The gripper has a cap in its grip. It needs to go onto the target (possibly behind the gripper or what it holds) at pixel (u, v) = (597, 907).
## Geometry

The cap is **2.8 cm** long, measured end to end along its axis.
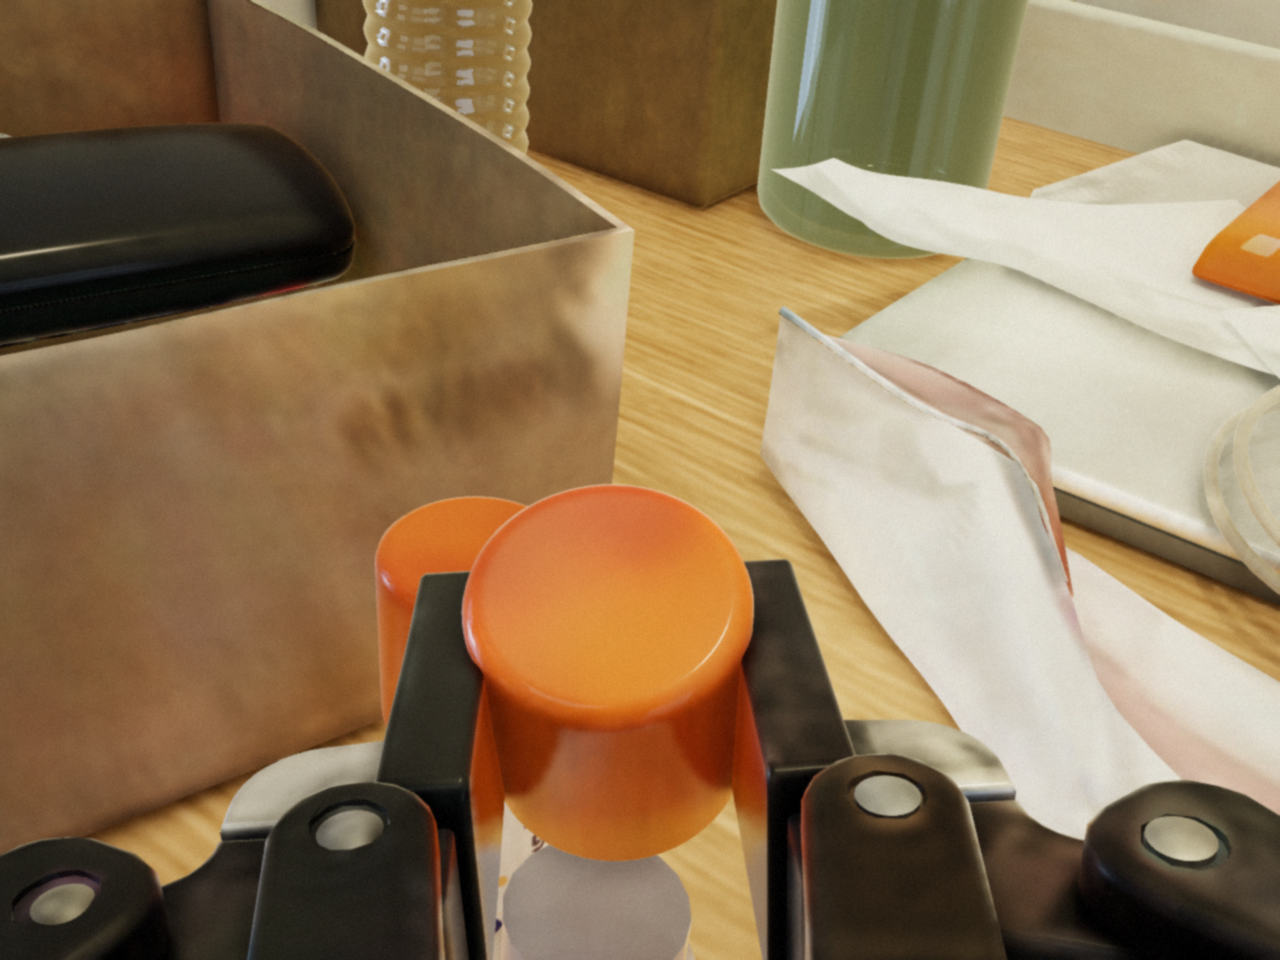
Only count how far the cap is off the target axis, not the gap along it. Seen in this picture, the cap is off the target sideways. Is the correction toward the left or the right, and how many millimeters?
Toward the left, 1 mm
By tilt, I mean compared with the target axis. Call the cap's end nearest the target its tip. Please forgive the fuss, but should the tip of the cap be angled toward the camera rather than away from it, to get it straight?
Yes
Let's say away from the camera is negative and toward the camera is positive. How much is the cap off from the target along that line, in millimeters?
-2 mm
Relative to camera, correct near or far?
Near
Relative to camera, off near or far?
Far
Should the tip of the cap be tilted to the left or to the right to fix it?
The tip should be tilted to the left.
